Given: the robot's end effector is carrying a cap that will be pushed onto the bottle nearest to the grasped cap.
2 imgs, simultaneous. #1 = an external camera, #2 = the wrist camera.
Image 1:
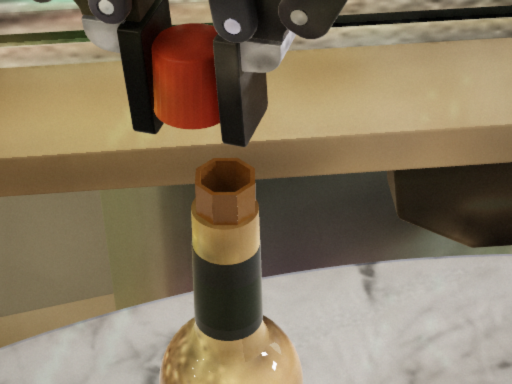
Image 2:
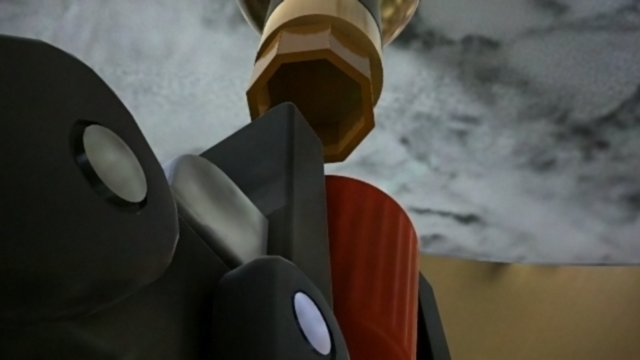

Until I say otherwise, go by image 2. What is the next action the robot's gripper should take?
Swing the cap's rear end 3 degrees to the near side, pivoting on its leading end. Shift the cap 3.6 mm left and 10.4 mm to the near side. Then guide it straight on.
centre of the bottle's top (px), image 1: [224, 176]
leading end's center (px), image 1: [193, 107]
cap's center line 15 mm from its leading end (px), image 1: [190, 62]
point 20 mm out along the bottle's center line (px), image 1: [222, 121]
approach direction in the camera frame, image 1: [0.01, 0.77, 0.64]
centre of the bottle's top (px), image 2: [311, 110]
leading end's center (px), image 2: [328, 253]
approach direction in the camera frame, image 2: [0.03, -0.49, 0.87]
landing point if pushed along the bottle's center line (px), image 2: [331, 176]
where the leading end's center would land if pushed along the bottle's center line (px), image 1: [195, 162]
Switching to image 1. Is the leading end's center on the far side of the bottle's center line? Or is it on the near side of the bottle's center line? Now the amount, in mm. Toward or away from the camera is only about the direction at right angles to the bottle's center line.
7.1 mm to the far side
